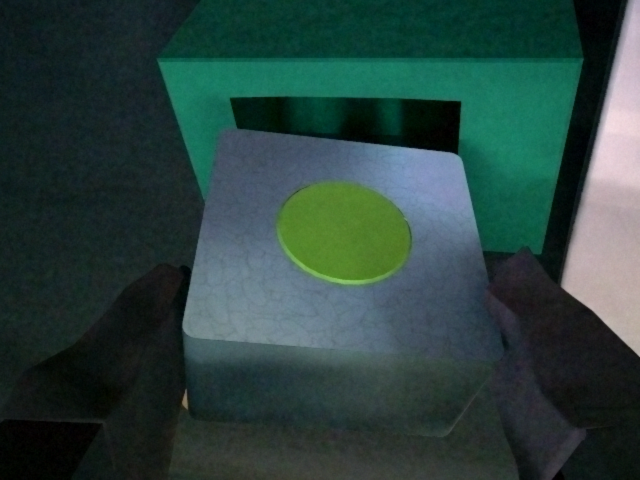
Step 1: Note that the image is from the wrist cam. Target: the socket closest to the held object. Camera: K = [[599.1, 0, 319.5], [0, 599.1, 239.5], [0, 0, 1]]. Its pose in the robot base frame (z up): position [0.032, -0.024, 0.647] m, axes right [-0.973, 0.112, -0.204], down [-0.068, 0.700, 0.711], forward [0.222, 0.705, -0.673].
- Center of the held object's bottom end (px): (332, 189)
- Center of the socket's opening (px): (345, 154)
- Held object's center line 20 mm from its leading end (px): (332, 285)
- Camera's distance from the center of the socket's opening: 10.8 cm
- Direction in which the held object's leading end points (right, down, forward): [0.01, -0.75, 0.66]
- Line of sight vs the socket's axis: 39.2°
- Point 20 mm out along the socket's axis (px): (323, 233)
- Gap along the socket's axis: 10 mm
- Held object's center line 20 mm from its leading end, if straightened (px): (306, 279)
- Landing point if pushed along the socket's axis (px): (342, 154)

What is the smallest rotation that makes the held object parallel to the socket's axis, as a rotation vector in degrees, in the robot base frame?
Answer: [3, 11, 0]

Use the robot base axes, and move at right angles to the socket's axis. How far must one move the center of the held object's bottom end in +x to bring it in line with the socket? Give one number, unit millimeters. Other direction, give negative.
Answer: -1

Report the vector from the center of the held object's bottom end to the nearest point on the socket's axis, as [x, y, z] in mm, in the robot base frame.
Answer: [-0.6, 0.0, 0.0]

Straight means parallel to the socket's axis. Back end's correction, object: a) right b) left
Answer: b

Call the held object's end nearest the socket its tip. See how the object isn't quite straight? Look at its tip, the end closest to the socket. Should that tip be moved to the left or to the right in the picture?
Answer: Right

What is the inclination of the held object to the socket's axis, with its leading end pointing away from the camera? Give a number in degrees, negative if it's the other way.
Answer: -0.1

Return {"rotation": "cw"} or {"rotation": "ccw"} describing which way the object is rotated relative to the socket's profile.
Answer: {"rotation": "cw"}

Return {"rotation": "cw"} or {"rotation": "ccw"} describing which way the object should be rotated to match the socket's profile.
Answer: {"rotation": "ccw"}

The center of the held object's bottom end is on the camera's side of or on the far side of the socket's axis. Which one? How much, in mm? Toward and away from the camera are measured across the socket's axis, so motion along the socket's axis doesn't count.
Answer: 0 mm

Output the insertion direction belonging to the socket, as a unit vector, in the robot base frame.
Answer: [0.00, 0.00, -1.00]

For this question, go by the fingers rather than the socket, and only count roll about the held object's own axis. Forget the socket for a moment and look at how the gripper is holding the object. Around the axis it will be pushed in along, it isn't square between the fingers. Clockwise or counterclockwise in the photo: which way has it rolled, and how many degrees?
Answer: clockwise, 9.8 degrees

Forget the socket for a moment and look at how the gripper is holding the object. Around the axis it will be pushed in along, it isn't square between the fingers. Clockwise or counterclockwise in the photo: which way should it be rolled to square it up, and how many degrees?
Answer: counterclockwise, 9.8 degrees
